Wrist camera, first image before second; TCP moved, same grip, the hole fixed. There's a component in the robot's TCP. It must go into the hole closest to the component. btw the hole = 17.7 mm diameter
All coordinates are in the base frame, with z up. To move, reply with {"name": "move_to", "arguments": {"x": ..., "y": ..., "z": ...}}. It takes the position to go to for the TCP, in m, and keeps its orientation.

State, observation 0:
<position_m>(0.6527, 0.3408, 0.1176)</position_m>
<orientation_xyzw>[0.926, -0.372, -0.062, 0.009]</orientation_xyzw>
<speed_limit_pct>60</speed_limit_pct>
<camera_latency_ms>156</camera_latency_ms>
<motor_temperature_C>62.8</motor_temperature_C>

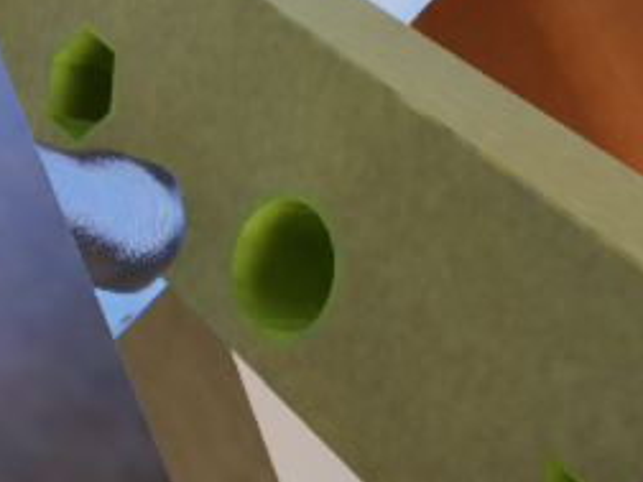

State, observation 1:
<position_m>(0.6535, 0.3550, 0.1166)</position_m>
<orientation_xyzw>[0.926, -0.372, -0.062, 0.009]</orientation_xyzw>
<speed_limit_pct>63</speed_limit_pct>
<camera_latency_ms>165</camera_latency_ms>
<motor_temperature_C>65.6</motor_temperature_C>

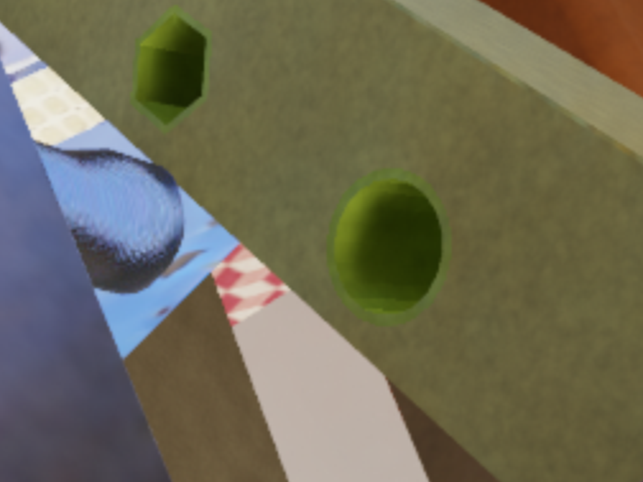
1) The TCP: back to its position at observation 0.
{"name": "move_to", "arguments": {"x": 0.6527, "y": 0.3408, "z": 0.1176}}
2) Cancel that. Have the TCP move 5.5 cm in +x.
{"name": "move_to", "arguments": {"x": 0.7085, "y": 0.3550, "z": 0.1166}}
